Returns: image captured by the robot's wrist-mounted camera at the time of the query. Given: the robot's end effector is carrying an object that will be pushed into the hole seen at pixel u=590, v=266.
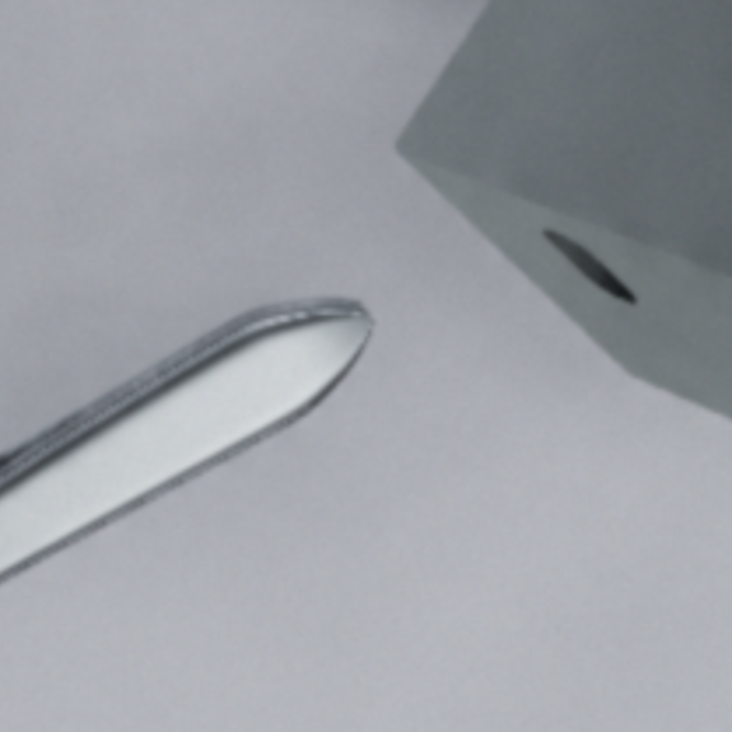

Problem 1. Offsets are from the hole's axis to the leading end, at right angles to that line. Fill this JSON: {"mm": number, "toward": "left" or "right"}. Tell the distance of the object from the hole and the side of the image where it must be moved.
{"mm": 9.6, "toward": "right"}
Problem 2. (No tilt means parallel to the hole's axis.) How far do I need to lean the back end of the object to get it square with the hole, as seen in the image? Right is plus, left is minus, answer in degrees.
27°
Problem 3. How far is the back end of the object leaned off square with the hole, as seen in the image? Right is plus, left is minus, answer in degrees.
-27°
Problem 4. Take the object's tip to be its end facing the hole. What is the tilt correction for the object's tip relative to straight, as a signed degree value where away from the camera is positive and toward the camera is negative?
+4°
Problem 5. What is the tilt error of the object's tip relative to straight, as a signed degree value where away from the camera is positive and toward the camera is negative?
-4°
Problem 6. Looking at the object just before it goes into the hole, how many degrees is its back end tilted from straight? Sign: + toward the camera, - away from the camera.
-4°
